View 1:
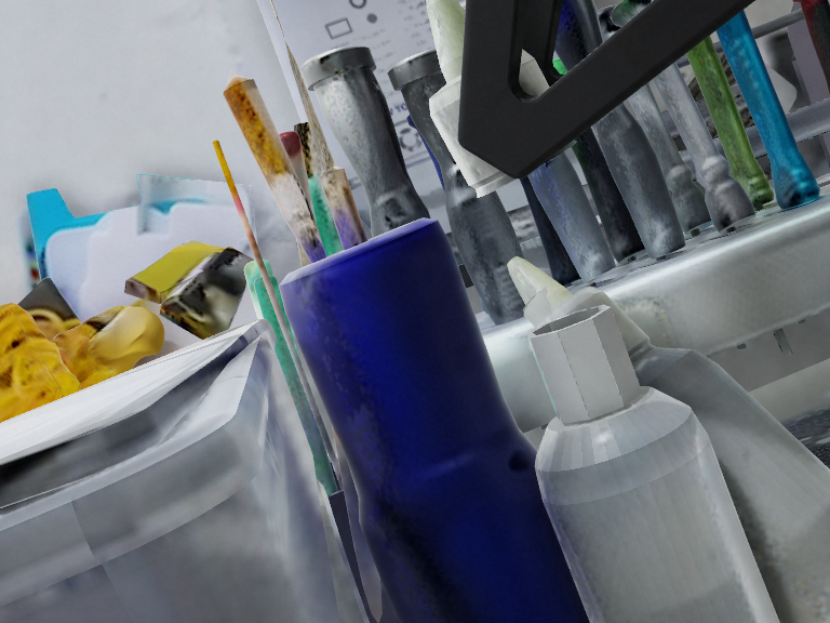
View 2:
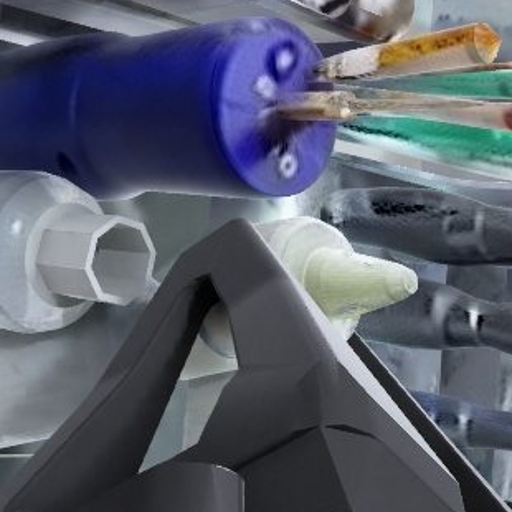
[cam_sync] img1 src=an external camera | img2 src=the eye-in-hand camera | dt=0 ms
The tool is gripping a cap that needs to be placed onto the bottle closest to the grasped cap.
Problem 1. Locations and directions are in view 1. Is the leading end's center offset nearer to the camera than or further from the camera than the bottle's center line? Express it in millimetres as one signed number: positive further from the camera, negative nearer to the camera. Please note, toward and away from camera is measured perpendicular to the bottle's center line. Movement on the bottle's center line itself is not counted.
3.0
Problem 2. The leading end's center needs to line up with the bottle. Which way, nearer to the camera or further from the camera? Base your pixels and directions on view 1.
nearer
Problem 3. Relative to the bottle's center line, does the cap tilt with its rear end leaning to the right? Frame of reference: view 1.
no
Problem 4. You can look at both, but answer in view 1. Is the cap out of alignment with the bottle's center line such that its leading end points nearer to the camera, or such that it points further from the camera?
further
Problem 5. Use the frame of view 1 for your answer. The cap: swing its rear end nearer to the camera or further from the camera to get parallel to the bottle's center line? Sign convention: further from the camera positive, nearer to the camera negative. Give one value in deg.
4
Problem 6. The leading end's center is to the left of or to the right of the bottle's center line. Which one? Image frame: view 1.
right
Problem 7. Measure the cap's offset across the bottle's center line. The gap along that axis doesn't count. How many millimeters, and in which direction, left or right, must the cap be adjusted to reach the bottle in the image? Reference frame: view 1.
2.9 mm, left
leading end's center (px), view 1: [526, 169]
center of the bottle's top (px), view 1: [567, 321]
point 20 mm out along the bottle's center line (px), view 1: [532, 227]
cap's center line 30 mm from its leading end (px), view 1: [453, 34]
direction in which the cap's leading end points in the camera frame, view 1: [0.49, 0.86, 0.13]
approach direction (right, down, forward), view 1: [0.36, 0.93, 0.08]
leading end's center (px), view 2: [232, 292]
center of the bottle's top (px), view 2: [121, 260]
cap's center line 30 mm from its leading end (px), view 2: [361, 279]
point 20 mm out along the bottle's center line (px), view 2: [185, 267]
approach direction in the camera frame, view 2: [-0.66, 0.10, 0.75]
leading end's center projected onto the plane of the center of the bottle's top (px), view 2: [127, 279]
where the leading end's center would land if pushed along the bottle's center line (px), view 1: [580, 314]
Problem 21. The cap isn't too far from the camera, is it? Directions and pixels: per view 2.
Yes, it is.
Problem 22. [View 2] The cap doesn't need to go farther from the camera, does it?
No, it doesn't.
